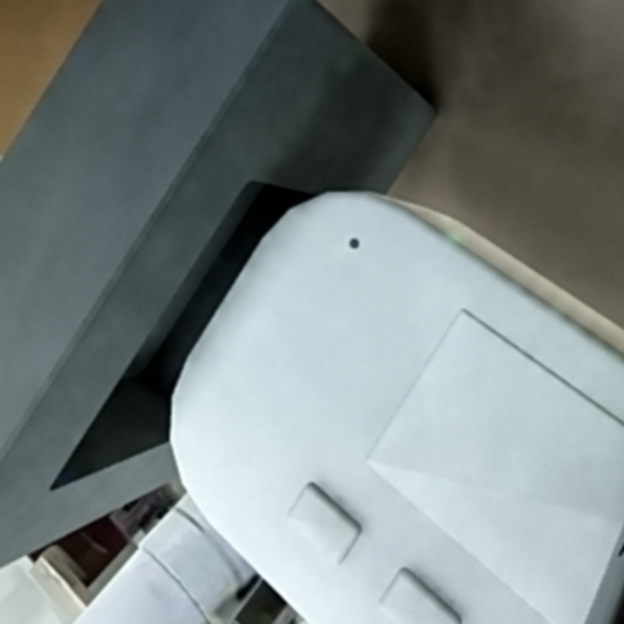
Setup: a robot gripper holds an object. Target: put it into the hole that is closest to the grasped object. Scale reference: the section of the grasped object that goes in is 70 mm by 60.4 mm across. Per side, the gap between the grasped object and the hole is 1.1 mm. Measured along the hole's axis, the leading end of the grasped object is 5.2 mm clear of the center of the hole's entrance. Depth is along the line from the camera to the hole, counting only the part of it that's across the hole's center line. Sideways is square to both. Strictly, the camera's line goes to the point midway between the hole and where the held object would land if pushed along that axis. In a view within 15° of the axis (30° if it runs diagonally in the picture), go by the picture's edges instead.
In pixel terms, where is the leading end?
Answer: x=278, y=291
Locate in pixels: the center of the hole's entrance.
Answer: x=218, y=325
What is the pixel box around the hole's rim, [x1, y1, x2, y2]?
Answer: [45, 179, 346, 493]
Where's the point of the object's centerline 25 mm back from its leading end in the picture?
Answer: x=366, y=361
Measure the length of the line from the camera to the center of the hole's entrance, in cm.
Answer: 18.5 cm
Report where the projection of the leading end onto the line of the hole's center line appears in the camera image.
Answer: x=235, y=340
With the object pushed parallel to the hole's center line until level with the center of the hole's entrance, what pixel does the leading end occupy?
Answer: x=261, y=277
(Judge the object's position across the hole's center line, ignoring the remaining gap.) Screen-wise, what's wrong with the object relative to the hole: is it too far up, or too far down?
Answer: It's too far up on the screen.
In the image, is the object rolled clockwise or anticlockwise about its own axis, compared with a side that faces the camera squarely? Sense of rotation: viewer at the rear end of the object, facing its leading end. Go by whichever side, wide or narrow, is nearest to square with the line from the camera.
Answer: Anticlockwise
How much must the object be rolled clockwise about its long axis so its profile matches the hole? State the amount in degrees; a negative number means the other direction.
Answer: 0
